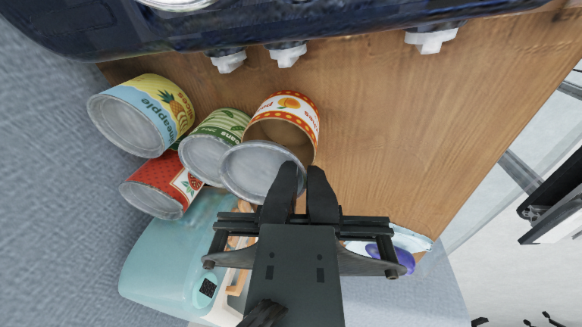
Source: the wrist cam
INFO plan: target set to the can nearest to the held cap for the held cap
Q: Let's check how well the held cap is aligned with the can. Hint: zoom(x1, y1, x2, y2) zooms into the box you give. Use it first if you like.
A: zoom(170, 70, 340, 240)
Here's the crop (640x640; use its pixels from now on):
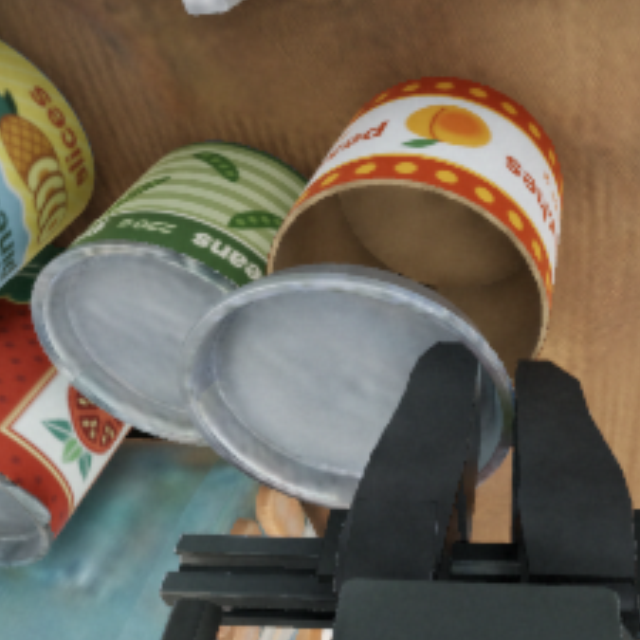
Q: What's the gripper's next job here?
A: Swing the held cap's tail end 5.0° to the left, pivoting on its leading end. Move the held cap 4 mm to the right and 3 mm nearer to the camera. Then guide it straight in.
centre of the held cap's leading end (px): (355, 382)
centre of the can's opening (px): (405, 307)
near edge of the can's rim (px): (449, 196)
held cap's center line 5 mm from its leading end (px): (351, 399)
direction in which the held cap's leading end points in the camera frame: [0.09, -0.68, 0.73]
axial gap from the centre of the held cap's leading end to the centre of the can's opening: 24 mm
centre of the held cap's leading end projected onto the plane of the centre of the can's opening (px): (384, 309)
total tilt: 5.1°
